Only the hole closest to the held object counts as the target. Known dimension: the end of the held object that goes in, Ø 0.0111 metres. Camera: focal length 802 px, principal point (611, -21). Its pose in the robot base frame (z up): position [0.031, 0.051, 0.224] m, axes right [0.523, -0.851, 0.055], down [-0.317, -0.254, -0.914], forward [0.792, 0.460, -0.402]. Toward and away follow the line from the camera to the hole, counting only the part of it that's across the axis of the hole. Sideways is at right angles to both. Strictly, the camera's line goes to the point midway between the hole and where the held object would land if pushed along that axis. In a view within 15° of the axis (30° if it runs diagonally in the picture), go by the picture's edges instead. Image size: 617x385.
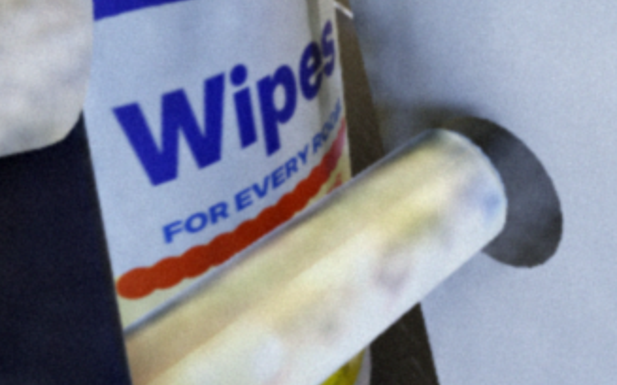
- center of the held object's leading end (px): (468, 176)
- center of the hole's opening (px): (493, 193)
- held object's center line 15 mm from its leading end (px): (323, 284)
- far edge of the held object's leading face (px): (445, 196)
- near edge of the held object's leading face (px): (493, 155)
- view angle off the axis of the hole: 52.9°
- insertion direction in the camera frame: [0.52, -0.32, 0.79]
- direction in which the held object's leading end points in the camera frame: [0.60, -0.37, 0.71]
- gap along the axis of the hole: 3.2 mm
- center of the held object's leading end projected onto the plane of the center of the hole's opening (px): (490, 159)

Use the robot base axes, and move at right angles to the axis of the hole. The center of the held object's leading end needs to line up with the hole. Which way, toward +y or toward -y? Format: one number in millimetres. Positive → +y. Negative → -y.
-0.2

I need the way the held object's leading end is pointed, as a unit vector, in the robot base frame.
[0.99, -0.09, 0.09]

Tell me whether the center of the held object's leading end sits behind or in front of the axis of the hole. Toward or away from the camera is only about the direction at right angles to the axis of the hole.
in front

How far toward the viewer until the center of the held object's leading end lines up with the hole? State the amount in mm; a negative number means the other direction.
-2.8

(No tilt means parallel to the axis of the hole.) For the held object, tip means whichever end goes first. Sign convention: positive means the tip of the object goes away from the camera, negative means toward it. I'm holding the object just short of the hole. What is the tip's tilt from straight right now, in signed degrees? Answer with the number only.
-7.4

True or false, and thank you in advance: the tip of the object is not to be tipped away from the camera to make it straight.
False

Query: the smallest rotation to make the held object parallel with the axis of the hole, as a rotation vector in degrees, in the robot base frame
[0, 5, 5]

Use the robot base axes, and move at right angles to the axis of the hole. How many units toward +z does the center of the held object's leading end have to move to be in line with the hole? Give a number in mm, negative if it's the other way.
-3.8

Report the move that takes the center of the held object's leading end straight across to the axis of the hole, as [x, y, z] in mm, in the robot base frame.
[0.0, -0.2, -3.8]
